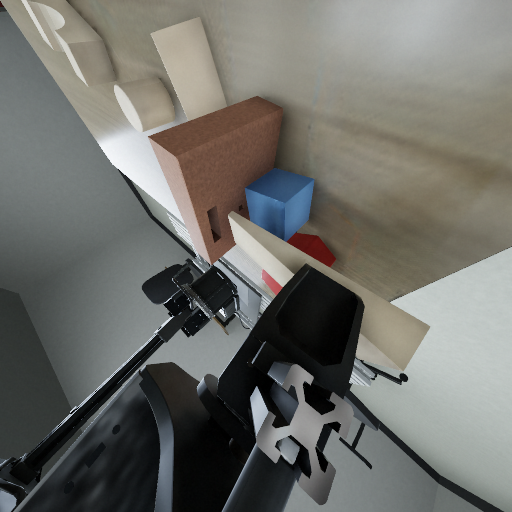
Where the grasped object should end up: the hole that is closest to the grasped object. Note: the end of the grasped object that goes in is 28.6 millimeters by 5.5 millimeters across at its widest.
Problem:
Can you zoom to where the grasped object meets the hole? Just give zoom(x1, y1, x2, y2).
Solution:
zoom(190, 150, 420, 380)
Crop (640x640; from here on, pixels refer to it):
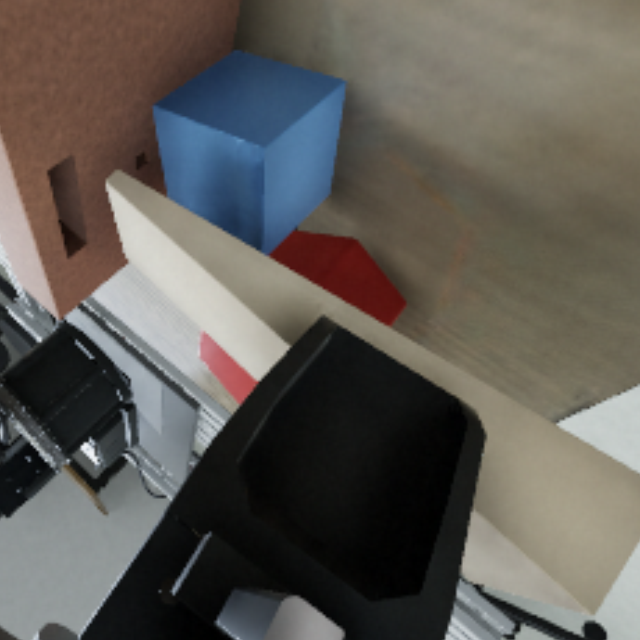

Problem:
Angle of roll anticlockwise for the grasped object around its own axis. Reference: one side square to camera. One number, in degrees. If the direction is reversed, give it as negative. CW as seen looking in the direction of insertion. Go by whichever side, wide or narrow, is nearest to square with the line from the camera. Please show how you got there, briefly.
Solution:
Across its leading end, its midline runs from [115, 223] to [128, 211]
Square to the camera, that would run from [115, 225] to [127, 210]
So it's rolled about 20° clockwise
Answer: -20

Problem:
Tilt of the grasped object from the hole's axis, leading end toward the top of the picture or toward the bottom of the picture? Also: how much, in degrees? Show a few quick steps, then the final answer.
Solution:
Leading end at [121, 217]
50 mm back along its center line: [325, 373]
If it were straight, that would be at [322, 377]
The difference has a component of 4.7 px toward the top of the picture
At about 5.67 px/mm, that's 4.7 / 5.67 = 0.8 mm
Its back end leans asin(0.8 / 50) = 1° that way, so its leading end points toward the bottom of the picture
Answer: down, 1°

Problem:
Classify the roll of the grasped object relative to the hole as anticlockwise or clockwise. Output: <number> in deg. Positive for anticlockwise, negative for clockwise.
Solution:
8

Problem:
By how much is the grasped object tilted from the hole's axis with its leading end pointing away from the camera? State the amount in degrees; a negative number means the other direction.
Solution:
-1

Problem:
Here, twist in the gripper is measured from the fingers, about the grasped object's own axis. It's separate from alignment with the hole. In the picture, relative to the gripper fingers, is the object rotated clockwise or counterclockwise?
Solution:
It's rotated counterclockwise.

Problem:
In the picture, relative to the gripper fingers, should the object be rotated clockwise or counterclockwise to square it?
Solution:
It should be rotated clockwise.
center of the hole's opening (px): [70, 212]
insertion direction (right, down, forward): [-0.74, -0.61, 0.28]
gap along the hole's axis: 11.3 mm
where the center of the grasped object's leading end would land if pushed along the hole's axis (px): [83, 187]
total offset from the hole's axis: 6.2 mm
